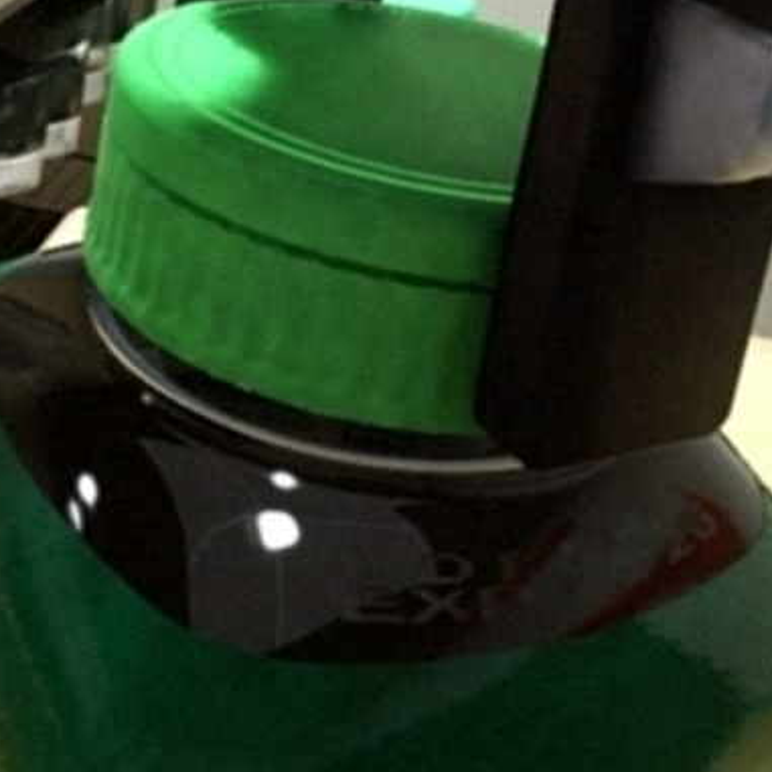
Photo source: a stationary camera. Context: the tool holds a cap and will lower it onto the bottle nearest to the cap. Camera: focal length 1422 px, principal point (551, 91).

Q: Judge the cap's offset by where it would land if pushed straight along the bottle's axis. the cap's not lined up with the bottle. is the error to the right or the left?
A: to the right

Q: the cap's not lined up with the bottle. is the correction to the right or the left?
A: to the left

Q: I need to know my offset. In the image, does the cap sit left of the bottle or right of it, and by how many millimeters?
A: Right of it, 0.9 mm
